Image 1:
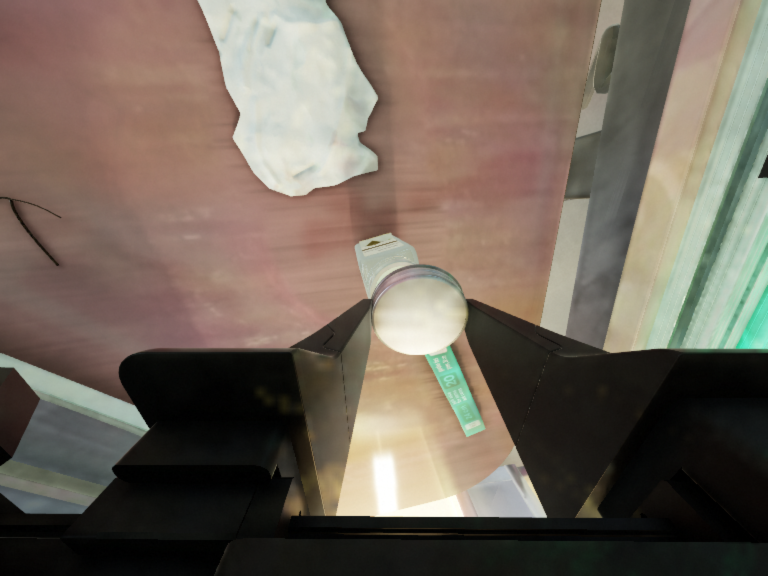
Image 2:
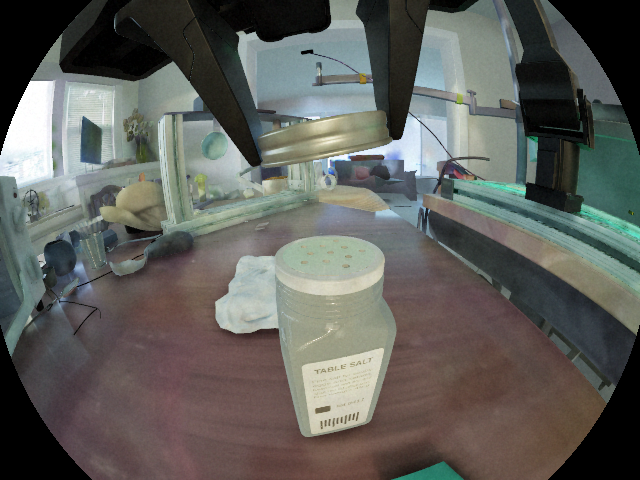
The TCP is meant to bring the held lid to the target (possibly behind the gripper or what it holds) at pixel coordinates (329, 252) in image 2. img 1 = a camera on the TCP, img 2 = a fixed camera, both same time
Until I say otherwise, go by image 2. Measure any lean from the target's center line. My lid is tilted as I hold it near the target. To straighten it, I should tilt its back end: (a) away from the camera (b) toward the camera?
a

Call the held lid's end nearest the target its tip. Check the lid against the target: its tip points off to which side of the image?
Right

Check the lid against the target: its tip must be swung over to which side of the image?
Left

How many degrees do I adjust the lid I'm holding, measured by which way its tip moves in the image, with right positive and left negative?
-10°

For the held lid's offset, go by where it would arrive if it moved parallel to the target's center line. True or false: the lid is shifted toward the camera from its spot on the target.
False
